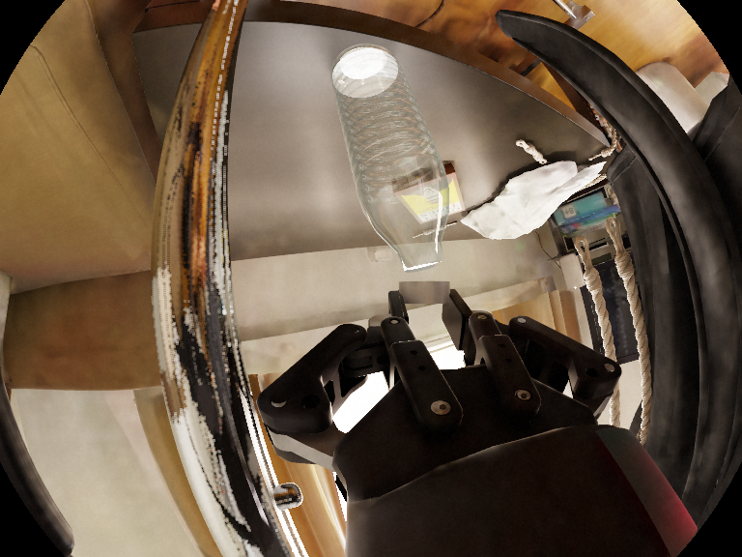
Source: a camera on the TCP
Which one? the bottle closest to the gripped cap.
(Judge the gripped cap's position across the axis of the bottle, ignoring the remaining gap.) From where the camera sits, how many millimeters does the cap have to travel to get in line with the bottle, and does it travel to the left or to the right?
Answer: 2.3 mm, to the right

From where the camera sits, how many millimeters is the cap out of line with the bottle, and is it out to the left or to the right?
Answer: 2.3 mm, to the left

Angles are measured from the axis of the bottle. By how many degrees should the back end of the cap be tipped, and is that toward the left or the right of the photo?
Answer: 14°, toward the right.

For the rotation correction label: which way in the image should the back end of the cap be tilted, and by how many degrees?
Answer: Right, 14°

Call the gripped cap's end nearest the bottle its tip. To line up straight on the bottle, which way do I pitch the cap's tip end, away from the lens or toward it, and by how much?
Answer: Away from the lens, 5°

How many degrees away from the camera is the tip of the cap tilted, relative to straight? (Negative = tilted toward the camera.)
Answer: -5°

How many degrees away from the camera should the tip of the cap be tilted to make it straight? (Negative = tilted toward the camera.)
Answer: 5°
